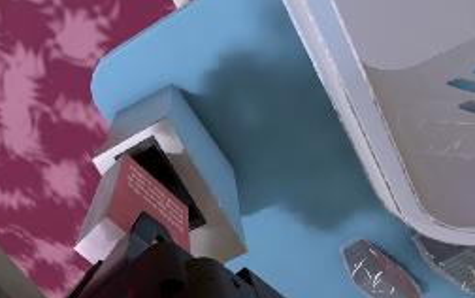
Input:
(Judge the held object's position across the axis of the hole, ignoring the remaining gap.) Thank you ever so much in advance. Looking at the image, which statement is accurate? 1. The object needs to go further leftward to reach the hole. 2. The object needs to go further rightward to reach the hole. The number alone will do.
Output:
2

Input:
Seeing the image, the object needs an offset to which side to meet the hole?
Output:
The right

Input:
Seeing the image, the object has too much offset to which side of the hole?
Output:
The left

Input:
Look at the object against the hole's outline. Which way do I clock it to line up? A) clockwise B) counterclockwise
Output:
A
